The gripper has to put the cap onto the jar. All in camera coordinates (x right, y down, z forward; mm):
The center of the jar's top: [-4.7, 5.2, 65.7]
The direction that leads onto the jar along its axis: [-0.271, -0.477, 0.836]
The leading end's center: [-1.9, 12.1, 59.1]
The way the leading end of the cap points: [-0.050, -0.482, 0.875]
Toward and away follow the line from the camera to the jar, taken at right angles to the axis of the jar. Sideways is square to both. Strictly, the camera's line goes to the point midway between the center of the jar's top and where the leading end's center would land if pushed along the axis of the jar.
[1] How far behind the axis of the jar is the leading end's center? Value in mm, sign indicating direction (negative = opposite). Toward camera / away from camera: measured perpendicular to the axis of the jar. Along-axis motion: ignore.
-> +2.7
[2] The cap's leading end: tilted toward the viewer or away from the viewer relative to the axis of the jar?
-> away
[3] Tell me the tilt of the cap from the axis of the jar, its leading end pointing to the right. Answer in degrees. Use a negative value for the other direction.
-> +12
